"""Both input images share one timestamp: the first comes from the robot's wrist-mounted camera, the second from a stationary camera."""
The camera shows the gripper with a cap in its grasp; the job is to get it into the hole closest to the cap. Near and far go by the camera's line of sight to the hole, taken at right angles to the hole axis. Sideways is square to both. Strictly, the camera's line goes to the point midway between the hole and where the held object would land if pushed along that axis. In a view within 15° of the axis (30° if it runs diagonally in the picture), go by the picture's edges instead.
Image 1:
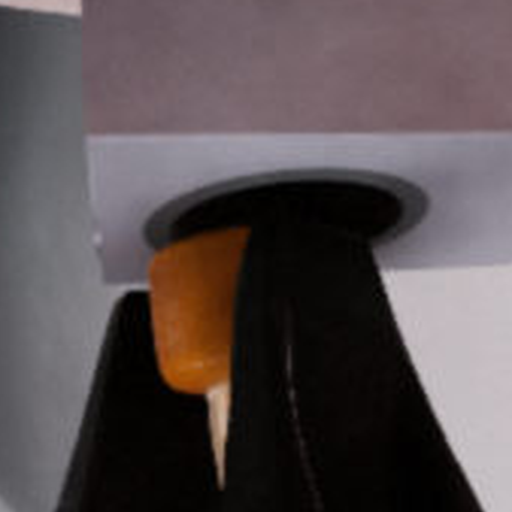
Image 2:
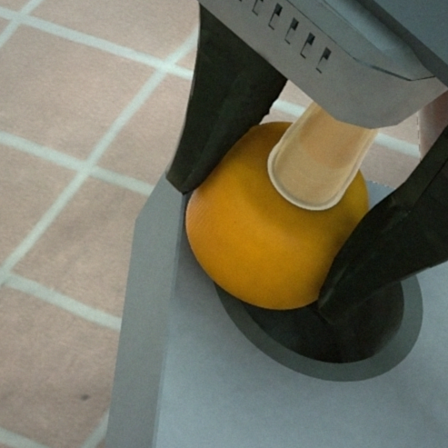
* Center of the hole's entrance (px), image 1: (287, 226)
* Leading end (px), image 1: (243, 258)
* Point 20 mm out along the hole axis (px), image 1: (301, 351)
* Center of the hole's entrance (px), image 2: (318, 281)
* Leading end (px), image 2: (262, 238)
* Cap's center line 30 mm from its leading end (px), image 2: (324, 153)
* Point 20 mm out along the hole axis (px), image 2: (359, 225)
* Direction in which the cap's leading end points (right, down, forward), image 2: [-0.35, 0.55, 0.76]
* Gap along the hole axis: 1.0 mm
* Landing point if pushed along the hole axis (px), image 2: (260, 241)
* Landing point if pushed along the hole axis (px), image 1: (243, 252)
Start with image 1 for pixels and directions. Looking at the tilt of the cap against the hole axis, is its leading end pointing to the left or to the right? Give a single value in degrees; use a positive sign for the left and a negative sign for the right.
1
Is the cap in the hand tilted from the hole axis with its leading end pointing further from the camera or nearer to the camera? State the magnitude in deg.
Further, 1°
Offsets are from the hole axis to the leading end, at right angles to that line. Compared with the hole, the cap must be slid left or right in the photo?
Right
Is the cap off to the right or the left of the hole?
It's off to the left.
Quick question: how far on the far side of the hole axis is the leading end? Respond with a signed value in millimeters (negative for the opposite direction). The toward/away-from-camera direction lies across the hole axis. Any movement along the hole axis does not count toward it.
11.3
